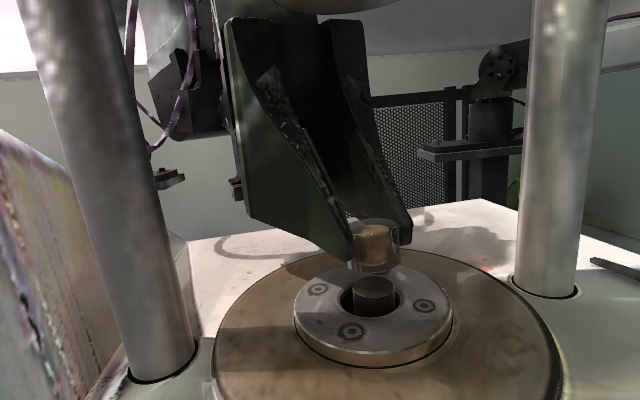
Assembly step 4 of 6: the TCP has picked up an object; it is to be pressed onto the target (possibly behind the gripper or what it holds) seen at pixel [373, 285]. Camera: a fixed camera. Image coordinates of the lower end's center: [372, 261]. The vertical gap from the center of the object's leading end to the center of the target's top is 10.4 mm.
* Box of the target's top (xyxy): [352, 275, 394, 297]
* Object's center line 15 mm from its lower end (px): [369, 229]
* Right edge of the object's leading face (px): [401, 259]
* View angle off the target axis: 59.3 deg
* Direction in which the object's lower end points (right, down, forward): [0.14, 0.97, 0.18]
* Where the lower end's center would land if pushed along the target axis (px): [374, 282]
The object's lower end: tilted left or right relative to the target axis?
Right
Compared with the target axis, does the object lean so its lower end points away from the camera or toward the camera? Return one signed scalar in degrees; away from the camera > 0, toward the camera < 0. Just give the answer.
-4.1
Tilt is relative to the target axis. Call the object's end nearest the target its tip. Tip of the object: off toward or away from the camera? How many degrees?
Toward, 4.1°
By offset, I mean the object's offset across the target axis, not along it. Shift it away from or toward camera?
Toward
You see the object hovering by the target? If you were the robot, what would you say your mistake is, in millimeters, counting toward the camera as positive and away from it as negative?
-2.6 mm
